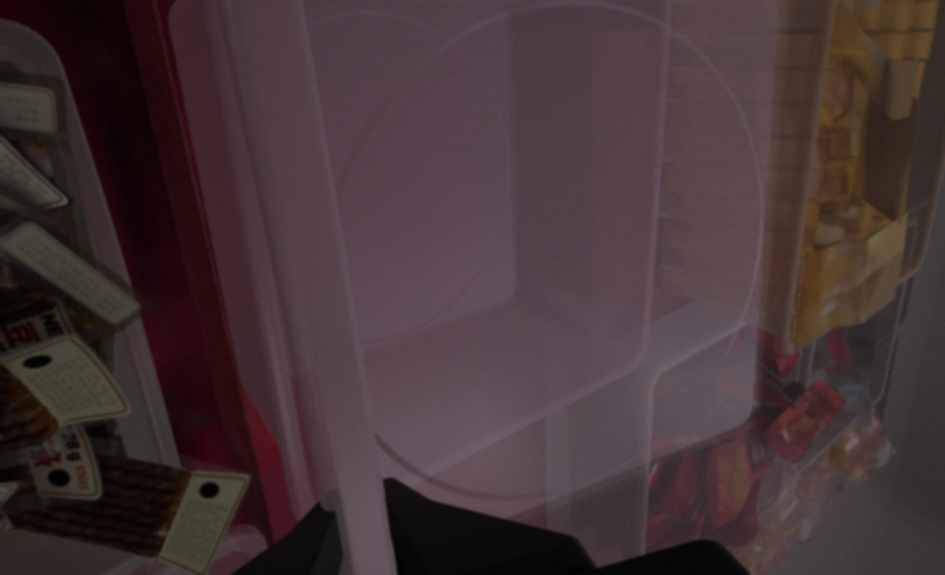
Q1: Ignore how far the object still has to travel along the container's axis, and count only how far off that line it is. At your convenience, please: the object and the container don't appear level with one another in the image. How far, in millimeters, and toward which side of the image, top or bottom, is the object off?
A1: Toward the bottom, 13.9 mm
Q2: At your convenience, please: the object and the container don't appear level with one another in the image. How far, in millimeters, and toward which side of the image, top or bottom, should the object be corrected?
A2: Toward the top, 13.9 mm
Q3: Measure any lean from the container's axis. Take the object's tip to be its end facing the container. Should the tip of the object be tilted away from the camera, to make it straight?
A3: No
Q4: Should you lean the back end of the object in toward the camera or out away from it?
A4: away
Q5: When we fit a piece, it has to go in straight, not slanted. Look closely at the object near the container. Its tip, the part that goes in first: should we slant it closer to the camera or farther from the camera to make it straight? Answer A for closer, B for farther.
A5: A
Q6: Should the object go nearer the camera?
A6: No
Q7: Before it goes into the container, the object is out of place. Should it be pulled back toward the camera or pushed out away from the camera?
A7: Pushed out
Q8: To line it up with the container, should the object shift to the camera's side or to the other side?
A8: the other side
